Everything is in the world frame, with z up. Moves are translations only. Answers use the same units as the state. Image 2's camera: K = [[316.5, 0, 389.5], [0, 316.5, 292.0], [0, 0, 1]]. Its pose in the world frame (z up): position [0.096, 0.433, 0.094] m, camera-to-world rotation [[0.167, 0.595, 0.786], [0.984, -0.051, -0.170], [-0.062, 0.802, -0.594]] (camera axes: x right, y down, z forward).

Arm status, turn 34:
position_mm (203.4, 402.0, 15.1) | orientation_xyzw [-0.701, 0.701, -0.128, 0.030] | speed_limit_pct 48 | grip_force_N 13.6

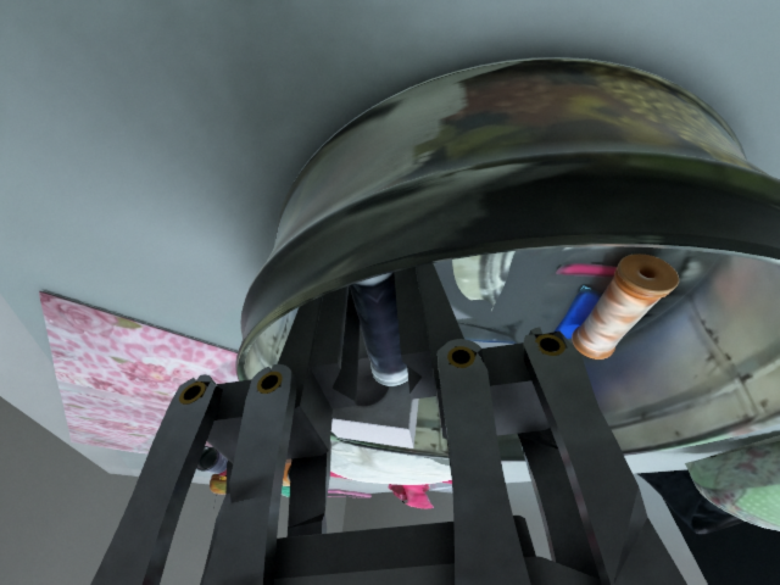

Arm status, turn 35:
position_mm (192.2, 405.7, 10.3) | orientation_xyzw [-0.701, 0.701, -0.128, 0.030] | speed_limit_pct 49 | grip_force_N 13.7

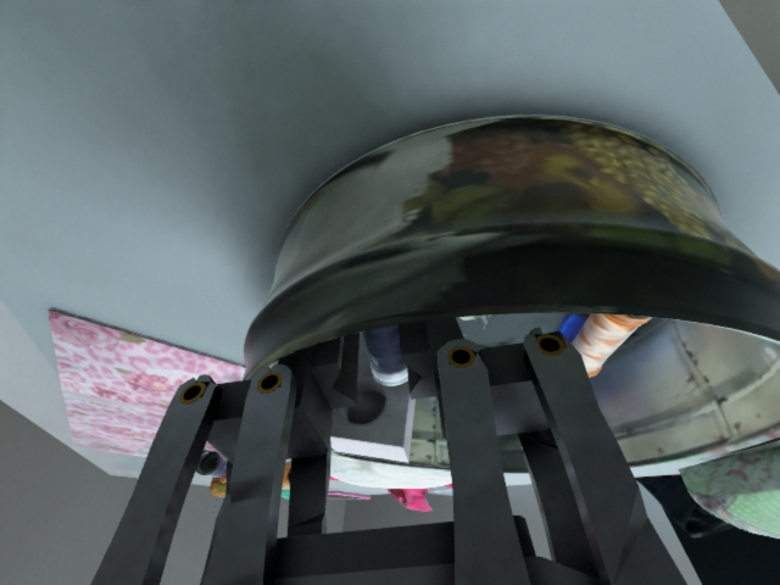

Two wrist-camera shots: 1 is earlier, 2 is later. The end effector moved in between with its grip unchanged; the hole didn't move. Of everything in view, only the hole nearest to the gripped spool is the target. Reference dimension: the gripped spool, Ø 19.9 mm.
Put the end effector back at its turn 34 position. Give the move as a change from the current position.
(11.2, -3.7, 4.8)
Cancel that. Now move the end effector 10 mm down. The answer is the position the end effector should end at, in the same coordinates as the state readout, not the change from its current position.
(192.2, 405.7, 0.3)
